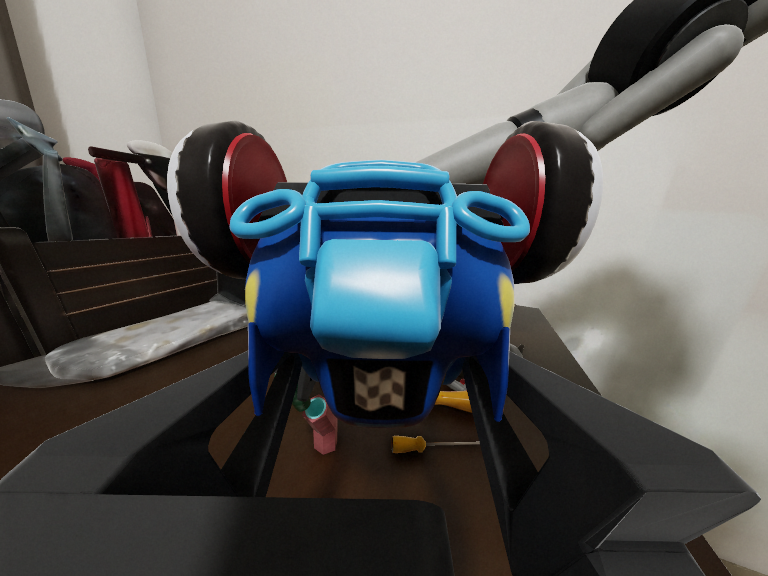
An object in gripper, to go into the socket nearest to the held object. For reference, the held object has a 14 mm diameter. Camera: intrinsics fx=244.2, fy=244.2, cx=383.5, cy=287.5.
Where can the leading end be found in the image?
(303, 403)

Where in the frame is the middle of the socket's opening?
(315, 407)

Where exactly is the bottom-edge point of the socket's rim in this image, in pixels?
(313, 416)

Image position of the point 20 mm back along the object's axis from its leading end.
(295, 393)

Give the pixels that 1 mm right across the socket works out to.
1.0

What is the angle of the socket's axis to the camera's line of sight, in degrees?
30°

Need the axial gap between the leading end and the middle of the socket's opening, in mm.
24.3 mm

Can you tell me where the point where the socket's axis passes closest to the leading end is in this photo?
(308, 396)

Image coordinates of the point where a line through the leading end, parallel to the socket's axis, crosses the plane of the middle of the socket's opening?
(311, 414)

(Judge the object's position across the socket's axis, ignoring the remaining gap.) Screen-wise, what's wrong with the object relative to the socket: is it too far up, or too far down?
It's too far down on the screen.

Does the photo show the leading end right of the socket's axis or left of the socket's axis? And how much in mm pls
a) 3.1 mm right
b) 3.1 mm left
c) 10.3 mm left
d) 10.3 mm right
b

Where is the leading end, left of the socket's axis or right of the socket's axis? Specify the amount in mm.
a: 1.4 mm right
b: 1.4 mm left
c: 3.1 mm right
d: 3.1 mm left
d

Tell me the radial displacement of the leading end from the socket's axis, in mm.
7.0 mm
